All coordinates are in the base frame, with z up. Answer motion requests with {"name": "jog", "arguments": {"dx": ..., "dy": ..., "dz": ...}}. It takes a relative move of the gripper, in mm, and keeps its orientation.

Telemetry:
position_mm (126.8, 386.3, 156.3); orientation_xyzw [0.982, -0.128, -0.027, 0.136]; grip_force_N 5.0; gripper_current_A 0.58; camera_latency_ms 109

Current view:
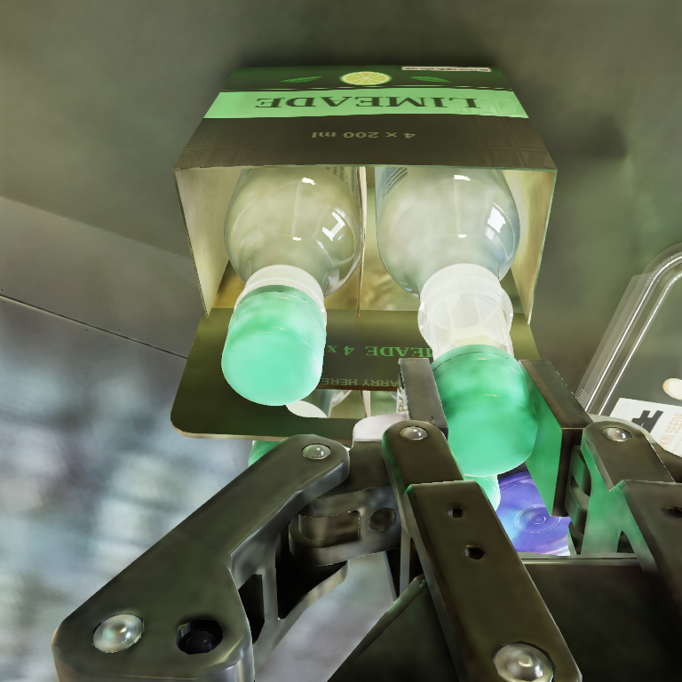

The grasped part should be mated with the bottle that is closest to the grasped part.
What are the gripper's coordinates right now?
(126.8, 386.3, 156.3)

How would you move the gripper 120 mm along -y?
{"name": "jog", "arguments": {"dx": 0.0, "dy": -120.0, "dz": 0.0}}

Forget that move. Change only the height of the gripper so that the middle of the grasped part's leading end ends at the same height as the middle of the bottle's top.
{"name": "jog", "arguments": {"dx": 0.0, "dy": 0.0, "dz": -2.1}}

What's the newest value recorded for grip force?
5.0 N
